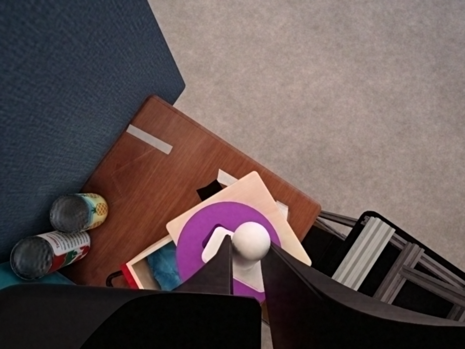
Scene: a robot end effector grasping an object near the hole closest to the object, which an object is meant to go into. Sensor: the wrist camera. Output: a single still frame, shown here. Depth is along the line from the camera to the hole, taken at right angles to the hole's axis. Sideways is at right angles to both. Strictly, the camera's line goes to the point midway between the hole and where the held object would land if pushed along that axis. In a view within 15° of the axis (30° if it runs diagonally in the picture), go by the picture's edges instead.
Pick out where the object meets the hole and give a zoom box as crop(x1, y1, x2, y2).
crop(170, 170, 340, 340)
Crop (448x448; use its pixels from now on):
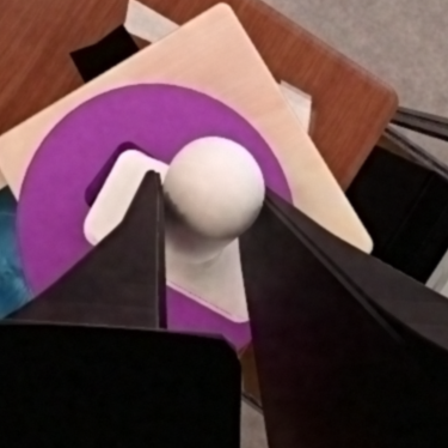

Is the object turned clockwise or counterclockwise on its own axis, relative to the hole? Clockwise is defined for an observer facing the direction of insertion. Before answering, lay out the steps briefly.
Across its leading end, its midline runs from (102, 191) to (264, 277)
Matched to the hole, that would run from (108, 181) to (259, 289)
So it's rolled about 8° counterclockwise
Answer: Counterclockwise

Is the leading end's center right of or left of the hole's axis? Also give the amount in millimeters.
9.1 mm right

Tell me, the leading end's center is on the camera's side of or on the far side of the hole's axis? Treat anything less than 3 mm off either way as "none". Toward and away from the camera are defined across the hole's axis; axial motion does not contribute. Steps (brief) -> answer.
Leading end at (181, 233), hole at (160, 207)
Gap along the axis ≈ 41.3 mm
Pushed straight in, it lands at (161, 265)
Its miss has a component of 50.3 px towards the camera
Scale that way ≈ 3.02 px/mm
Offset = 50.3 / 3.02 = 16.7 mm
Answer: Camera's side

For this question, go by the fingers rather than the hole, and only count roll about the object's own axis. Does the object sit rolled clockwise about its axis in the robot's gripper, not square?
Yes

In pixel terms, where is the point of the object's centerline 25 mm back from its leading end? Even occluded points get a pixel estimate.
(197, 211)

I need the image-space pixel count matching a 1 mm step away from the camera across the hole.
2.9

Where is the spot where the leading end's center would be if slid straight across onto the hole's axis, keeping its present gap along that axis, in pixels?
(178, 164)

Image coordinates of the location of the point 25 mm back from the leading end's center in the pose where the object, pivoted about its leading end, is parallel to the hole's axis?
(197, 206)

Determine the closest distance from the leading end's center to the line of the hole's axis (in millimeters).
19.0
